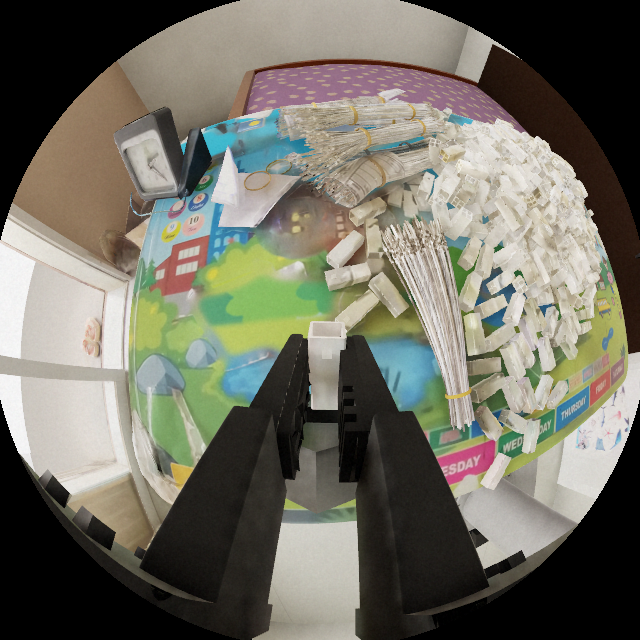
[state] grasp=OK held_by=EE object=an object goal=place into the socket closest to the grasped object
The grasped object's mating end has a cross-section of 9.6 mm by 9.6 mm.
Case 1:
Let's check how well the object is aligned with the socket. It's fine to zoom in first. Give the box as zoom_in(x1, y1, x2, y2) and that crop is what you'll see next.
zoom_in(220, 290, 400, 470)
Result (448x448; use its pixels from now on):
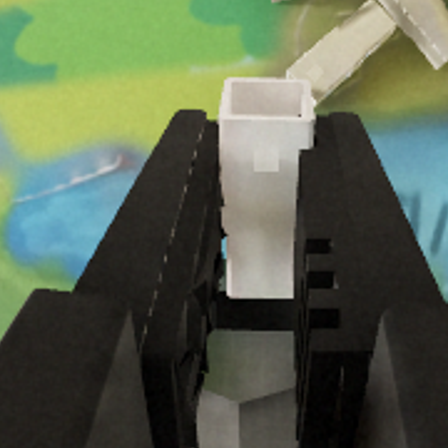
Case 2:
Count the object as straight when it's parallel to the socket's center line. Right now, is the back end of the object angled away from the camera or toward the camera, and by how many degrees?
Toward the camera, 22 degrees
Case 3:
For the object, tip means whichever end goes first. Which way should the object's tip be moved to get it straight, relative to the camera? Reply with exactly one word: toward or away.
toward
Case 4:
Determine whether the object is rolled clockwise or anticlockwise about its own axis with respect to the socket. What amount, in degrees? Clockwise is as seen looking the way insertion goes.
anticlockwise, 1°
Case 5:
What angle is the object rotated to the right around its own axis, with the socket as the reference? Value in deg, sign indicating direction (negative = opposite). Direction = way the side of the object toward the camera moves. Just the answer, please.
1
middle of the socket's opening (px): (251, 309)
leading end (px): (262, 274)
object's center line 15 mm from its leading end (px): (265, 182)
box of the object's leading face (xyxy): [227, 250, 297, 298]
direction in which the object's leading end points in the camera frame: [0.00, 0.91, 0.42]
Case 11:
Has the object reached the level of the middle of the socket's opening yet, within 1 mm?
no
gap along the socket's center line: 5.4 mm
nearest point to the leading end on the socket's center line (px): (251, 273)
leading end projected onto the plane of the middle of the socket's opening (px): (262, 310)
